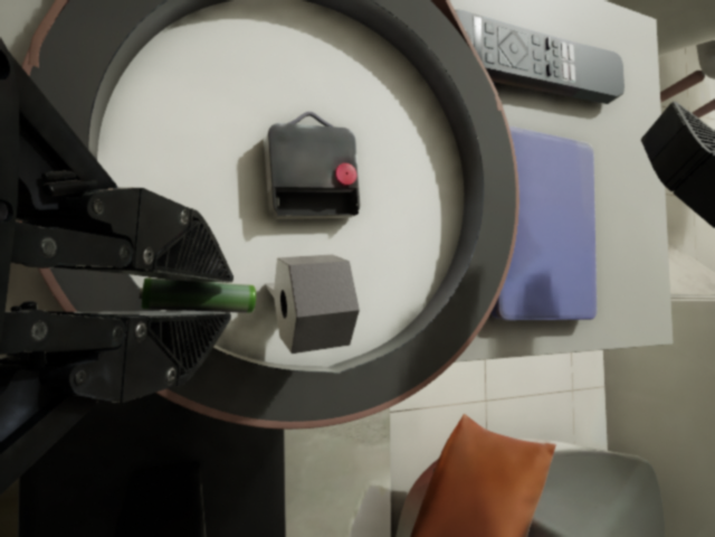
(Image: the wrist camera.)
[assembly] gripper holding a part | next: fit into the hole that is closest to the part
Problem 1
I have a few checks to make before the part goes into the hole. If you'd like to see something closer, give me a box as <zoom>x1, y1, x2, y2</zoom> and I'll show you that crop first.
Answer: <zoom>110, 170, 320, 380</zoom>
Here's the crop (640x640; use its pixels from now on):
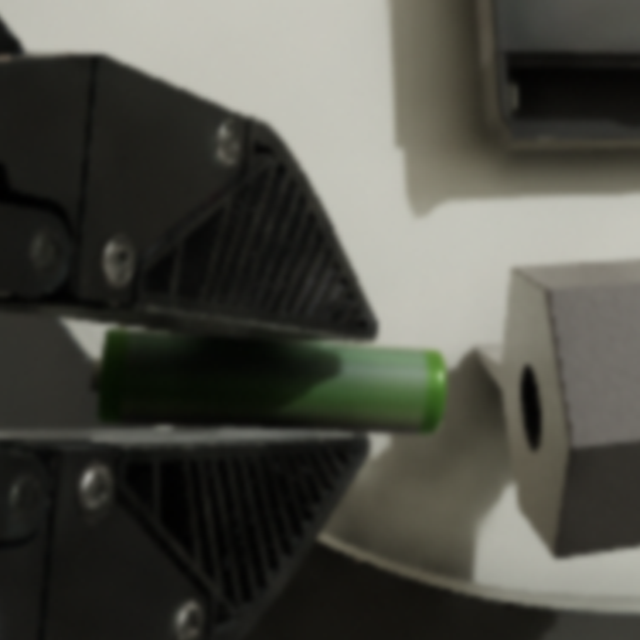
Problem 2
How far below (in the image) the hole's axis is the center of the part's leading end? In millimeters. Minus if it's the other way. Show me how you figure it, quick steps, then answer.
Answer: Leading end at (439, 392), hole at (530, 408)
Gap along the axis ≈ 14.7 mm
Pushed straight in, it lands at (529, 384)
Its miss has a component of 24.0 px toward the top of the picture
Scale that way ≈ 6.01 px/mm
Offset = 24.0 / 6.01 = 4.0 mm
=> -4.0
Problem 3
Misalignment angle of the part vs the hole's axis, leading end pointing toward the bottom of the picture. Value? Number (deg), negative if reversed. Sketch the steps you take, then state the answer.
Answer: Leading end at (439, 392)
50 mm back along its center line: (93, 374)
If it were straight, that would be at (94, 425)
The difference has a component of 50.5 px toward the top of the picture
At about 6.84 px/mm, that's 50.5 / 6.84 = 7.4 mm
Its rear end leans asin(7.4 / 50) = 9° that way, so its leading end points toward the bottom of the picture
=> 9
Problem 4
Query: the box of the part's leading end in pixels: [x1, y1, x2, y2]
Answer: [429, 349, 449, 436]
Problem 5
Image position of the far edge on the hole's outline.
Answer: (521, 408)
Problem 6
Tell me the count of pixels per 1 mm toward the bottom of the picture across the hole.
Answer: 6.0
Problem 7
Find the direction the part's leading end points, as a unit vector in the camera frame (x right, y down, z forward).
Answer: [0.90, 0.09, 0.44]
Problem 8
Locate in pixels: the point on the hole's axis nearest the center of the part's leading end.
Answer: (441, 417)
